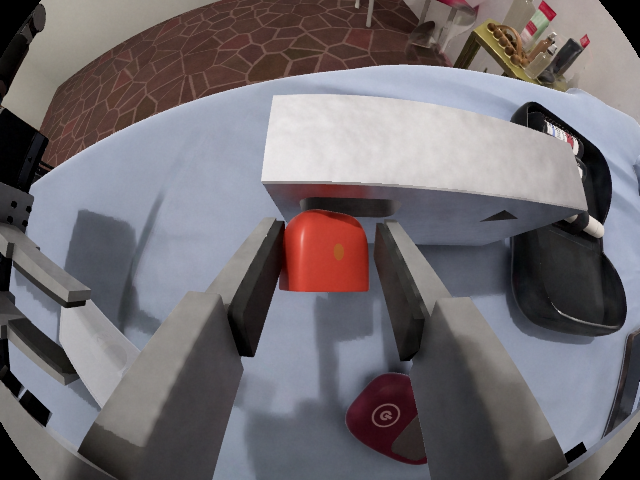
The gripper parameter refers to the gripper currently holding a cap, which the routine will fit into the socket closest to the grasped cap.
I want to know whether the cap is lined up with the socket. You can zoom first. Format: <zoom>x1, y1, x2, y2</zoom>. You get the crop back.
<zoom>170, 90, 450, 370</zoom>
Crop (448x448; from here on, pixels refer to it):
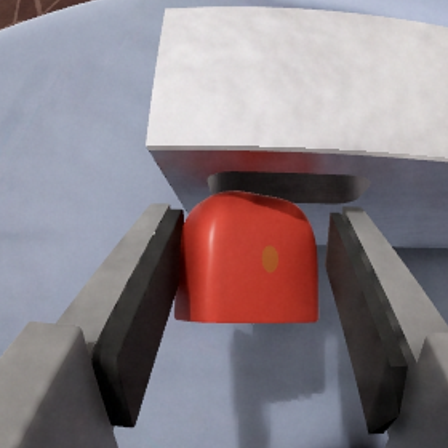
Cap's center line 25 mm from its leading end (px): (247, 319)
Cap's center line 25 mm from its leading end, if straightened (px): (246, 319)
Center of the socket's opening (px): (287, 189)
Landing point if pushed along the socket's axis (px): (250, 188)
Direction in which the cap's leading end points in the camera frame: [0.02, -0.98, 0.17]
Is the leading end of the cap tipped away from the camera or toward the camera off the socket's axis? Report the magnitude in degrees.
0 degrees
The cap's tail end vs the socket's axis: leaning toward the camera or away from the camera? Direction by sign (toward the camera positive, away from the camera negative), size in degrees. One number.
0
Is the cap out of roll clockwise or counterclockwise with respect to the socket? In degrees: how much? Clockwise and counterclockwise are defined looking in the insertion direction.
Clockwise, 30 degrees
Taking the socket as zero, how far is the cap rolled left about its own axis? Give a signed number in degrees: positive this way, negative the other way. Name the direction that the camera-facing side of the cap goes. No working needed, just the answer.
-30
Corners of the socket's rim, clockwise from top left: (203, 170), (378, 176), (352, 205), (213, 201)
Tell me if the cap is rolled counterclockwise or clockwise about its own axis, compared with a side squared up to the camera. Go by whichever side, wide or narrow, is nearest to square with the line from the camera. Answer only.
Clockwise
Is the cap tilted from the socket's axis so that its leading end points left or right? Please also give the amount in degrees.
0 degrees
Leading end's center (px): (249, 198)
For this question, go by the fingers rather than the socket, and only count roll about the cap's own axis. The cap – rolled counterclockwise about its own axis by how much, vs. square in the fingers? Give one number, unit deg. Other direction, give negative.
-31
